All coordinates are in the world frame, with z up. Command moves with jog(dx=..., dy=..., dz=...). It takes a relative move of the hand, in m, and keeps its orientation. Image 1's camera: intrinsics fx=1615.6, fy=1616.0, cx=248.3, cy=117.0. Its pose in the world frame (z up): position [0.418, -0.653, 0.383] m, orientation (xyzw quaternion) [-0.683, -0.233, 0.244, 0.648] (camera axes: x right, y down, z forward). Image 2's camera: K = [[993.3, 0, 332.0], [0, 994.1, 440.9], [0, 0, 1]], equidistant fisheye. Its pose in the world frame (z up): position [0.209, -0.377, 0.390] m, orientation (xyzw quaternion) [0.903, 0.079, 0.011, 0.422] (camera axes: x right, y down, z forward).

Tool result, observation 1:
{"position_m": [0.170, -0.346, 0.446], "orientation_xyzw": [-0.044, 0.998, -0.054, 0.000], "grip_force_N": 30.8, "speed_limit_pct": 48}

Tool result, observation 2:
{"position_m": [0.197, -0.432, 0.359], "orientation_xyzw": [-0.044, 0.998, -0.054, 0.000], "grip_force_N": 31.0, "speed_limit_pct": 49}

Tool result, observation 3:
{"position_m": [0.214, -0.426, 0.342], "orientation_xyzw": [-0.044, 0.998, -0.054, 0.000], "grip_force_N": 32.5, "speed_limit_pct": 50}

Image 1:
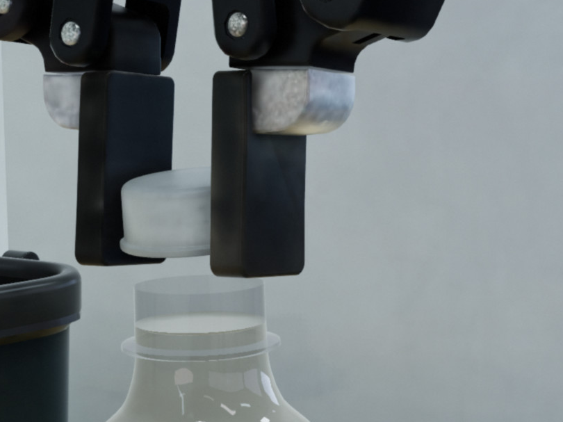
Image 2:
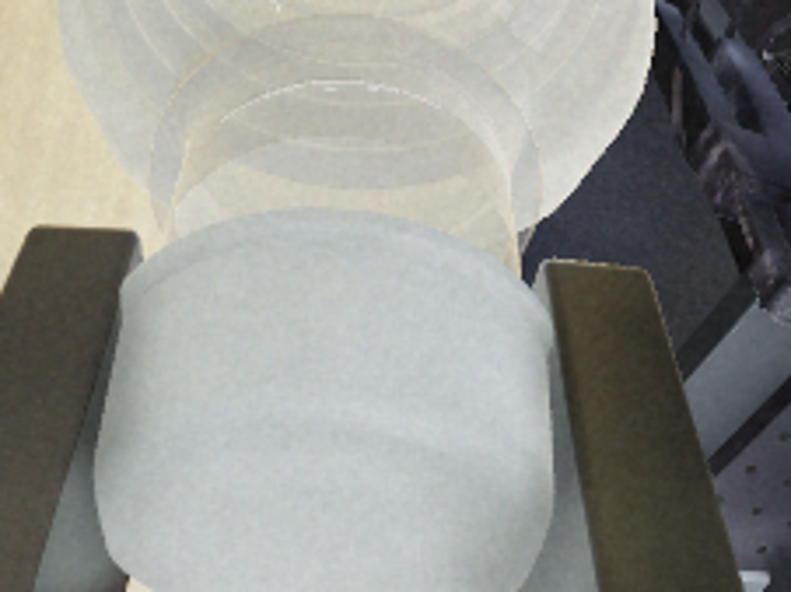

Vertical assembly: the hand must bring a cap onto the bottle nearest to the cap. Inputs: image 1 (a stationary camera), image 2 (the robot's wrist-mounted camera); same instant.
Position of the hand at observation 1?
[0.170, -0.346, 0.446]
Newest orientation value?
[-0.044, 0.998, -0.054, 0.000]
